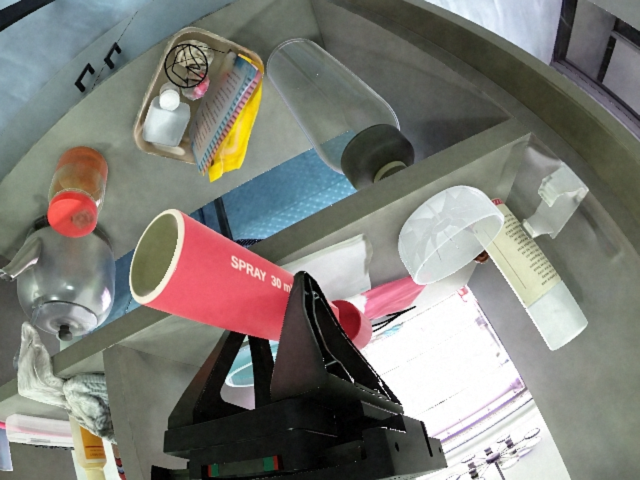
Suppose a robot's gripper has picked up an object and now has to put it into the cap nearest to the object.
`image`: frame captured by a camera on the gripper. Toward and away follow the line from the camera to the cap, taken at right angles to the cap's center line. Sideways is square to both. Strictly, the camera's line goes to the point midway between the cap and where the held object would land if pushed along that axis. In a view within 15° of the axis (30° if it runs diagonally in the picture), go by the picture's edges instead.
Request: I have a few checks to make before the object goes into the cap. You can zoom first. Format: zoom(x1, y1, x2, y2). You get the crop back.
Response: zoom(180, 210, 420, 450)
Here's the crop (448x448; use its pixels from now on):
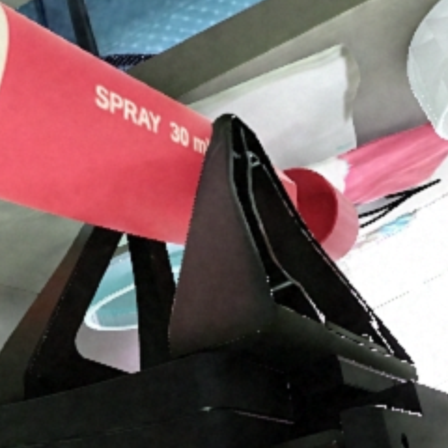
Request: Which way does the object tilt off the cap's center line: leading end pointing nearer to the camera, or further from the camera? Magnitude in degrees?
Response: 6.1° nearer
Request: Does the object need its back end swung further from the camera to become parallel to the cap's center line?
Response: No
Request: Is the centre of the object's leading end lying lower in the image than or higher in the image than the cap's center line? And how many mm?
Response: 4.3 mm lower
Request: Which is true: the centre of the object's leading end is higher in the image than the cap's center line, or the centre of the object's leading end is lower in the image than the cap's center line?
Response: Lower
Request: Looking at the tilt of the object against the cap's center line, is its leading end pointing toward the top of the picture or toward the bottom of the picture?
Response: Up
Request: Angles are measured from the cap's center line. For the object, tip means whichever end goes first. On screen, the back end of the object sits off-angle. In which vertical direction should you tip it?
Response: Up
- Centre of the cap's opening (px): (294, 211)
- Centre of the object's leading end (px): (261, 206)
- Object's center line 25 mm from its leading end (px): (217, 191)
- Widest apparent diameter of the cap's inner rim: 85 px
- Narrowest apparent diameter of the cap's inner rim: 78 px
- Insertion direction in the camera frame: [0.38, 0.43, 0.82]
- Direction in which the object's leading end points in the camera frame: [0.50, 0.39, 0.77]
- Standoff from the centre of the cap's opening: 28.4 mm
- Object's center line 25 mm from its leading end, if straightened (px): (228, 188)
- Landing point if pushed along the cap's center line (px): (290, 222)
